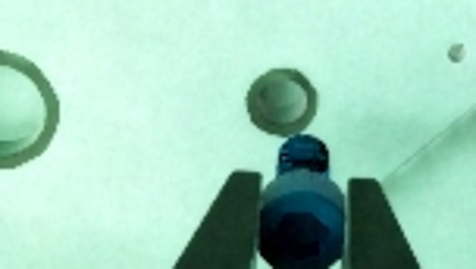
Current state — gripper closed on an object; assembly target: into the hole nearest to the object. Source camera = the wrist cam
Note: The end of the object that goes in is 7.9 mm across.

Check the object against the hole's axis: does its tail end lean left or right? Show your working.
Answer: Leading end at [303, 156]
20 mm back along its center line: [302, 210]
If it were straight, that would be at [312, 214]
The difference has a component of 9.7 px left
At about 7.36 px/mm, that's 9.7 / 7.36 = 1.3 mm
Its tail end leans asin(1.3 / 20) = 4° that way, so its leading end points right
So: Left
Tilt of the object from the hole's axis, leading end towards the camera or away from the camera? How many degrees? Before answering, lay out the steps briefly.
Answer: Leading end at [303, 156]
20 mm back along its center line: [302, 210]
If it were straight, that would be at [312, 214]
The difference has a component of 4.5 px towards the camera
At about 6.64 px/mm, that's 4.5 / 6.64 = 0.7 mm
Its tail end leans asin(0.7 / 20) = 2° that way, so its leading end points away from the camera
So: Away, 2 degrees
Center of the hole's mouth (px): [282, 103]
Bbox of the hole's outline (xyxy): [256, 79, 307, 126]
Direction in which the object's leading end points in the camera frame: [-0.04, -0.30, 0.95]
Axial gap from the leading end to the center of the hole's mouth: 28.4 mm
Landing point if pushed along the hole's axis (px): [293, 93]
